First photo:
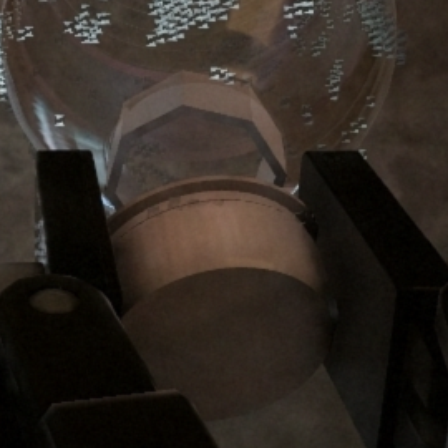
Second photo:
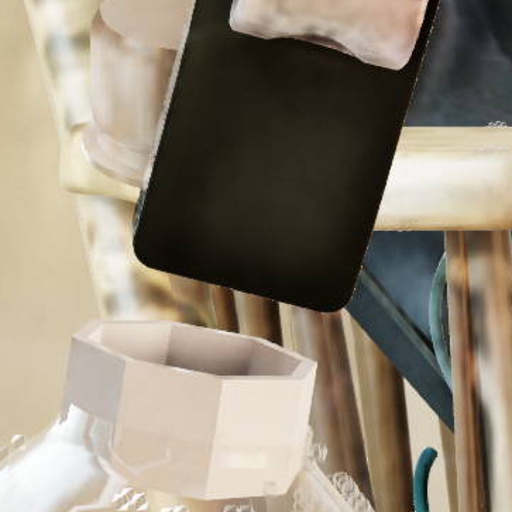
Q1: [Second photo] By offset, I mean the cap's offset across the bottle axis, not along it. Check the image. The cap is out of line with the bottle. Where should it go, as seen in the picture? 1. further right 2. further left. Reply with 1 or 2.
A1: 2
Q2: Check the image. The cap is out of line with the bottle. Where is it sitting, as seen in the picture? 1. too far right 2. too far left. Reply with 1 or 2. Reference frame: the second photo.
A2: 1
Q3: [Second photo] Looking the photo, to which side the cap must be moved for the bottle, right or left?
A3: Left
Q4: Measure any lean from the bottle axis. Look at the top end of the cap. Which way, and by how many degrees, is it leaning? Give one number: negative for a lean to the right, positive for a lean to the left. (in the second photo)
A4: +10°
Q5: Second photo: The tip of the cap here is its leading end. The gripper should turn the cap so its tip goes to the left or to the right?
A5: So the tip goes to the left.
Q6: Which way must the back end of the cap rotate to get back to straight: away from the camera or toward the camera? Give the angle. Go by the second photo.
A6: Away from the camera, 13°
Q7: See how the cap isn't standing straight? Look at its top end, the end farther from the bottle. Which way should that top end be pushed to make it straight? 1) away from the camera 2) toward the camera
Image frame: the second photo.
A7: 1
